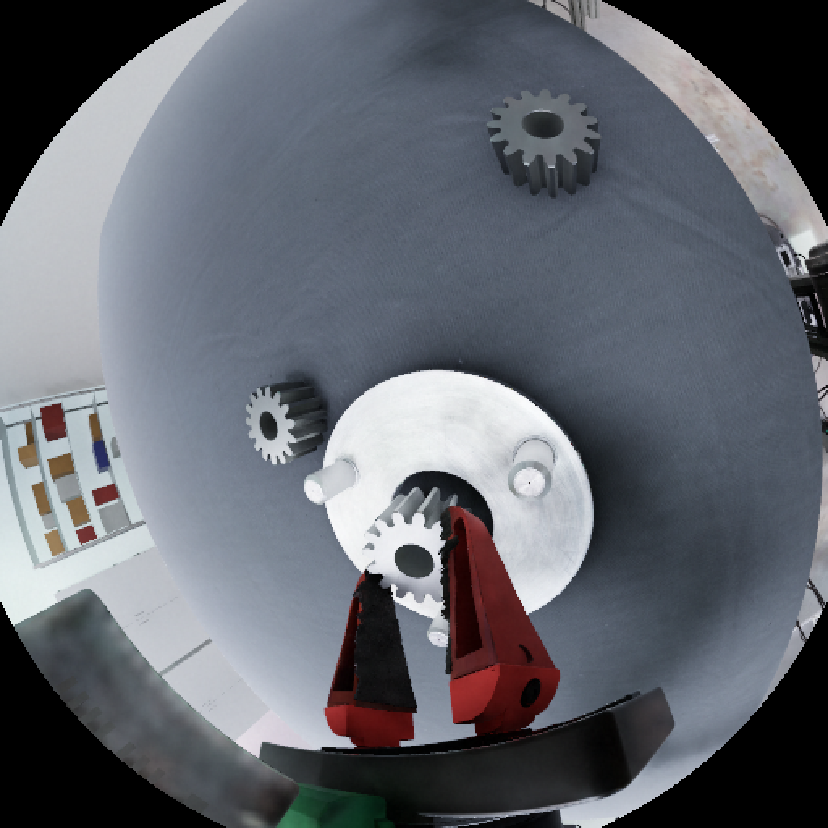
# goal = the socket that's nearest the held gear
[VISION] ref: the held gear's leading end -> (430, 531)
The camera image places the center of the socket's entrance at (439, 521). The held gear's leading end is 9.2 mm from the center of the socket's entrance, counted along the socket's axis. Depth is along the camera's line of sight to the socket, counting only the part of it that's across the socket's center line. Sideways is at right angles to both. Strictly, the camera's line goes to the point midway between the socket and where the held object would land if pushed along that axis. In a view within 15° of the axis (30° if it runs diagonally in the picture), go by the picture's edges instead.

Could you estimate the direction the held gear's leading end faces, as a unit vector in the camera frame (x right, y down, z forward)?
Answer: [0.29, -0.12, 0.95]
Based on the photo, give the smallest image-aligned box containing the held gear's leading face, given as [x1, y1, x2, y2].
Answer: [386, 486, 478, 570]
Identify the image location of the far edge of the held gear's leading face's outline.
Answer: (407, 561)
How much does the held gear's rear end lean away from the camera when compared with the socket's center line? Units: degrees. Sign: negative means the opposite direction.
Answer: -8
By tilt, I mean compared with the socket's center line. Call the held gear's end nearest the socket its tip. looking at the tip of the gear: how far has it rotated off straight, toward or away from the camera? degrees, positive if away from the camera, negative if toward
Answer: +8°
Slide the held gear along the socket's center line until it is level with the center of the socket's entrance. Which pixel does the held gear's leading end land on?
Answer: (438, 521)
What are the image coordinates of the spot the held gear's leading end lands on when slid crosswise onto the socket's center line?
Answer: (431, 531)
